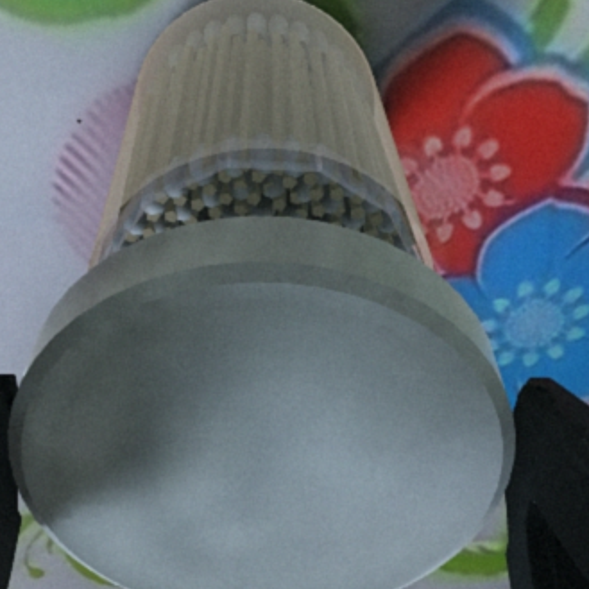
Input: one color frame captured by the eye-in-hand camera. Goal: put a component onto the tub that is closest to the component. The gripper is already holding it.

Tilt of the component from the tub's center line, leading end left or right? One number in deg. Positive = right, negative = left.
1.6
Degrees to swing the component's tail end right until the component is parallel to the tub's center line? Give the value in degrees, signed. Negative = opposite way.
1.6
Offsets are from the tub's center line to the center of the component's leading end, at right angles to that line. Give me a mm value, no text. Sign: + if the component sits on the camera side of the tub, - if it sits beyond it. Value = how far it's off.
7.1
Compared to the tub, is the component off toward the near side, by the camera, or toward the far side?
Toward the near side, 7.1 mm.
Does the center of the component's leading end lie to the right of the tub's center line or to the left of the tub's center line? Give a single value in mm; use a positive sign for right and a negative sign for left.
-0.1
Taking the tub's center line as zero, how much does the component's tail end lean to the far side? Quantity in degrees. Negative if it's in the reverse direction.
0.9
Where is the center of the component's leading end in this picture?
[265, 414]
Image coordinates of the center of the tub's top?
[262, 305]
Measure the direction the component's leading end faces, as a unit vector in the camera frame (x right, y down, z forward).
[-0.02, -0.55, 0.84]
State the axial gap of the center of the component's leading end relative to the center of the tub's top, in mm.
30.8 mm
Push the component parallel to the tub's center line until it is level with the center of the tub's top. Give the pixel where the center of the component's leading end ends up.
[260, 267]
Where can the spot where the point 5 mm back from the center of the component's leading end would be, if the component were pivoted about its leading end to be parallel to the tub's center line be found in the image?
[266, 445]
